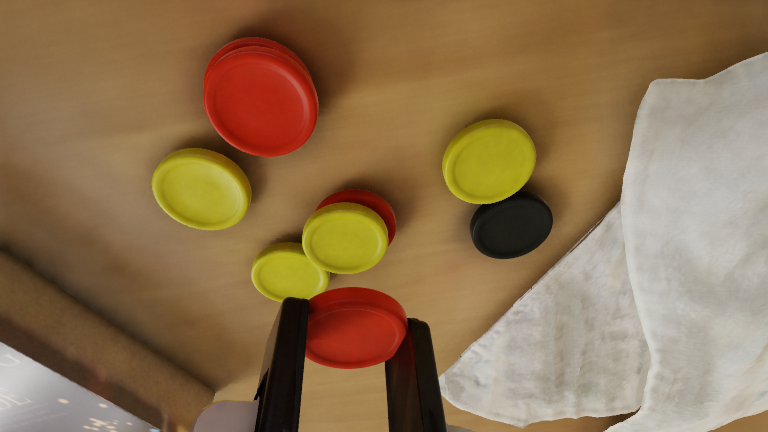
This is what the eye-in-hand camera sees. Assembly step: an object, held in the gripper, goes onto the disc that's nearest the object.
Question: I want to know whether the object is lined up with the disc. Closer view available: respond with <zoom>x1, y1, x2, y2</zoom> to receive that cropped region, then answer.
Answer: <zoom>200, 150, 480, 430</zoom>
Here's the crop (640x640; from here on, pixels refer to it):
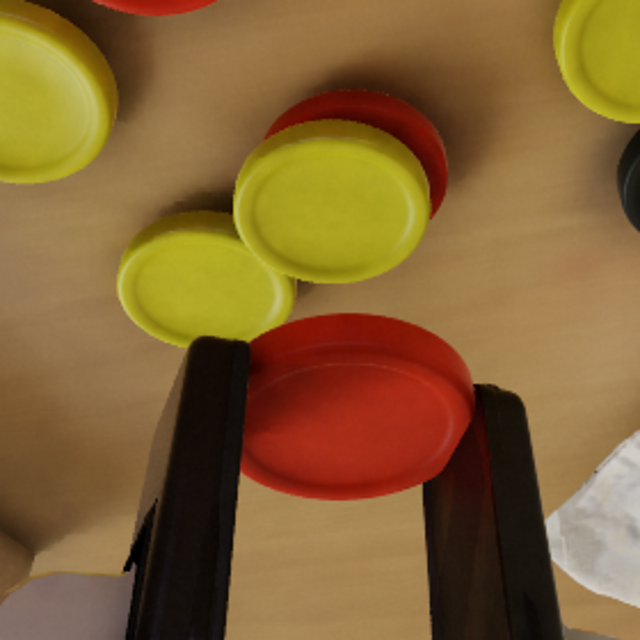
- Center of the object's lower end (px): (345,393)
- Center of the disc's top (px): (332,217)
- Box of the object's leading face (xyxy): [216, 308, 473, 464]
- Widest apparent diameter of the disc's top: 199 px
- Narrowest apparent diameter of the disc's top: 147 px
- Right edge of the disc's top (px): (431,217)
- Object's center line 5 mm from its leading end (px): (346,428)
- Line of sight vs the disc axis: 42°
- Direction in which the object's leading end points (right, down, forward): [-0.07, -0.63, 0.77]
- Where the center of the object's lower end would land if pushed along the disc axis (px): (346,191)

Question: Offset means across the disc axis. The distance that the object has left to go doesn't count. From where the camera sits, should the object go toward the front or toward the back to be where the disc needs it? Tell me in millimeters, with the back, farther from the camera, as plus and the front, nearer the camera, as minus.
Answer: +5.5 mm

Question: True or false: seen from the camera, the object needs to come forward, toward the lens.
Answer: False
